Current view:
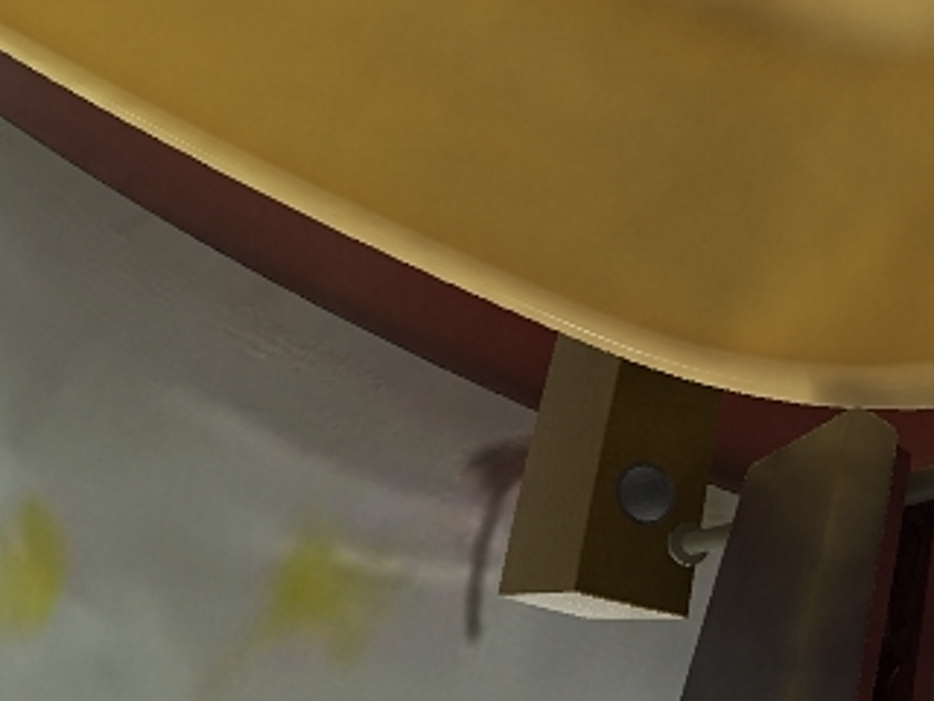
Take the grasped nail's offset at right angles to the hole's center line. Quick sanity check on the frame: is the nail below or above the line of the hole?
Below

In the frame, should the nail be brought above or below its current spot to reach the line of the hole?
Above

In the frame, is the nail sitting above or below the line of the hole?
Below

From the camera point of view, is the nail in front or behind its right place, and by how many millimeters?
In front, 8 mm

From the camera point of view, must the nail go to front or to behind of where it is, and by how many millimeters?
To behind, 8 mm
